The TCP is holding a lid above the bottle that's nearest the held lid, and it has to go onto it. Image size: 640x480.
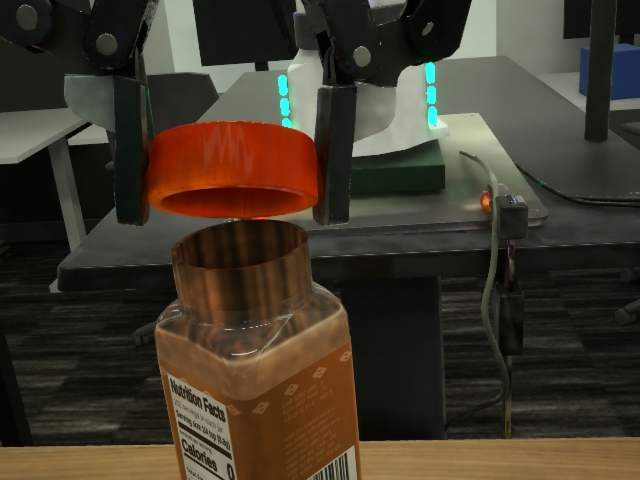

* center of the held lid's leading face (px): (234, 203)
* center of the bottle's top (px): (239, 242)
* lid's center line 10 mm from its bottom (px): (234, 166)
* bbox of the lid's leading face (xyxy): [148, 184, 318, 218]
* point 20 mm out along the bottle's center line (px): (230, 171)
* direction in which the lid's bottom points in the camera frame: [0.03, 0.99, -0.15]
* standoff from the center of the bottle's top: 11 mm
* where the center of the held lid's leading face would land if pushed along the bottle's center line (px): (239, 242)

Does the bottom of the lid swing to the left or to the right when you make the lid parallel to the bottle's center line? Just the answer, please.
right

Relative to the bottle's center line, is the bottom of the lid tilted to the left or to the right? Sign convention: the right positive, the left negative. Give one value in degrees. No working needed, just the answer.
-7

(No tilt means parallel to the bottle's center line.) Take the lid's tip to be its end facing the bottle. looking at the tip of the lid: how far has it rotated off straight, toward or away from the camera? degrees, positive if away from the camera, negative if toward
-29°

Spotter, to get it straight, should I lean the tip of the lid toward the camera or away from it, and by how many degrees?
Away from the camera, 29°
